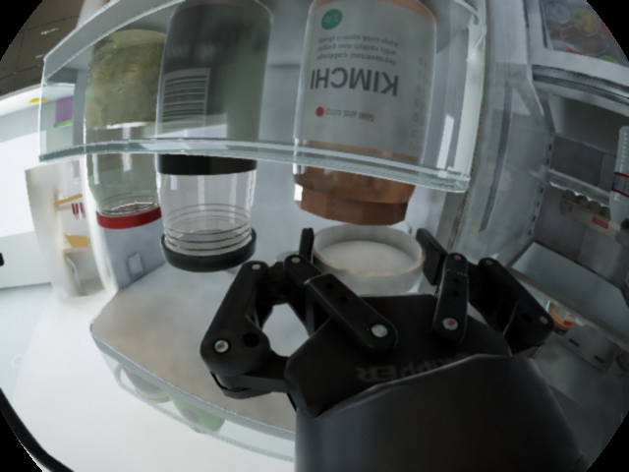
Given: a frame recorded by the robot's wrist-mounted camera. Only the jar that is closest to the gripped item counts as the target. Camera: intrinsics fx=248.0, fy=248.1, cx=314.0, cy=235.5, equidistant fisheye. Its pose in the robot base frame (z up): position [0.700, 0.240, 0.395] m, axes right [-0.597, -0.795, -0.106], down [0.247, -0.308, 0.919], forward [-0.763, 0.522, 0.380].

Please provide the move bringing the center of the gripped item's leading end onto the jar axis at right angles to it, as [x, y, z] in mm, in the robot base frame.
[6.0, 14.0, 0.0]
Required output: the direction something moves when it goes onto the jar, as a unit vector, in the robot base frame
[0.00, 0.00, -1.00]
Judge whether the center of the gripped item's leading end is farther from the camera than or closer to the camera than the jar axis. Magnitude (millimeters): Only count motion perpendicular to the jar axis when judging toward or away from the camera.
Can't tell exactly from this view: somewhere between 6.0 mm closer and 4.0 mm farther. I'd look again from closer, or from another side.
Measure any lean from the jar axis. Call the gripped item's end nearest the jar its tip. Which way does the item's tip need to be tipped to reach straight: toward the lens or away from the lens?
Away from the lens, by 3°.
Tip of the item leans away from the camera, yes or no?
No
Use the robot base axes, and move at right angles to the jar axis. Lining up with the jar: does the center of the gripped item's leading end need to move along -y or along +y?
+y
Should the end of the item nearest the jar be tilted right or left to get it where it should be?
right
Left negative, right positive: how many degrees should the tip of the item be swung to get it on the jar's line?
6°
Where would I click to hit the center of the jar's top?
[349, 206]
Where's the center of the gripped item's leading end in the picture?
[368, 243]
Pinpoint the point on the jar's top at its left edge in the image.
[296, 197]
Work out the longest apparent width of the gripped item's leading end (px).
118 px
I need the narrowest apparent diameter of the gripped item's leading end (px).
53 px
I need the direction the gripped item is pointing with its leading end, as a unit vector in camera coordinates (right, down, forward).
[0.00, -0.91, -0.41]
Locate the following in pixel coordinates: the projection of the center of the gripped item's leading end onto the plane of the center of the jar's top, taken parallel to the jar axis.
[374, 210]
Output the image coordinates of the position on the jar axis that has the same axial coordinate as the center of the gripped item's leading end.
[344, 238]
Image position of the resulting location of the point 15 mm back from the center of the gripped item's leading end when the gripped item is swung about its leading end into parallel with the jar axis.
[363, 264]
